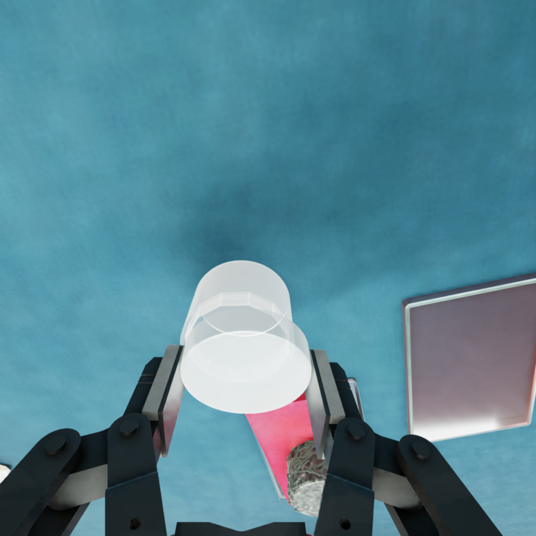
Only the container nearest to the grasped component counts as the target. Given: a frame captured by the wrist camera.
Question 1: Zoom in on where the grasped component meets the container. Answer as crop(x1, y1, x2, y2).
crop(140, 220, 380, 460)
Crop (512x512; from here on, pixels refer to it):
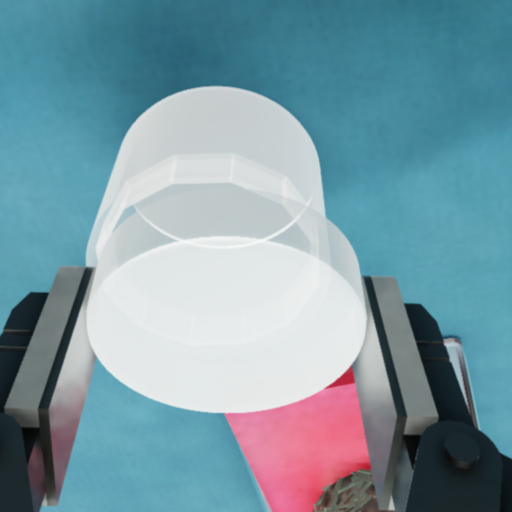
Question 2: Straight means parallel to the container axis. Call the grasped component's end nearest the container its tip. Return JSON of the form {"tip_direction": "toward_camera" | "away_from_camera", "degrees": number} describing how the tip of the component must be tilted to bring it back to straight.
{"tip_direction": "away_from_camera", "degrees": 6}
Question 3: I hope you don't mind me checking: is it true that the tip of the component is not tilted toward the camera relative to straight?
No
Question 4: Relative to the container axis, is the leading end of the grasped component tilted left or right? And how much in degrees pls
Left, 1°
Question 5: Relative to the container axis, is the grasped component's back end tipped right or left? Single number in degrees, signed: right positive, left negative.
1
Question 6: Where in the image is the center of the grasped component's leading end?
(229, 285)
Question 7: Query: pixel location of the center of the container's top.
(209, 268)
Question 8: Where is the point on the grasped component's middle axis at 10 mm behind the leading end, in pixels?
(227, 326)
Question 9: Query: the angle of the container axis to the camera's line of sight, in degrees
42°
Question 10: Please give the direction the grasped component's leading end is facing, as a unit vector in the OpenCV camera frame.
[-0.02, -0.57, 0.82]
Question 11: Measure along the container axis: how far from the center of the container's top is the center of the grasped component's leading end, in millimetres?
4.8 mm
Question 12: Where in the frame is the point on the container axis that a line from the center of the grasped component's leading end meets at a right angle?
(208, 284)
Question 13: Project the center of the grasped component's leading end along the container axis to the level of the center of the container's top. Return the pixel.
(230, 269)
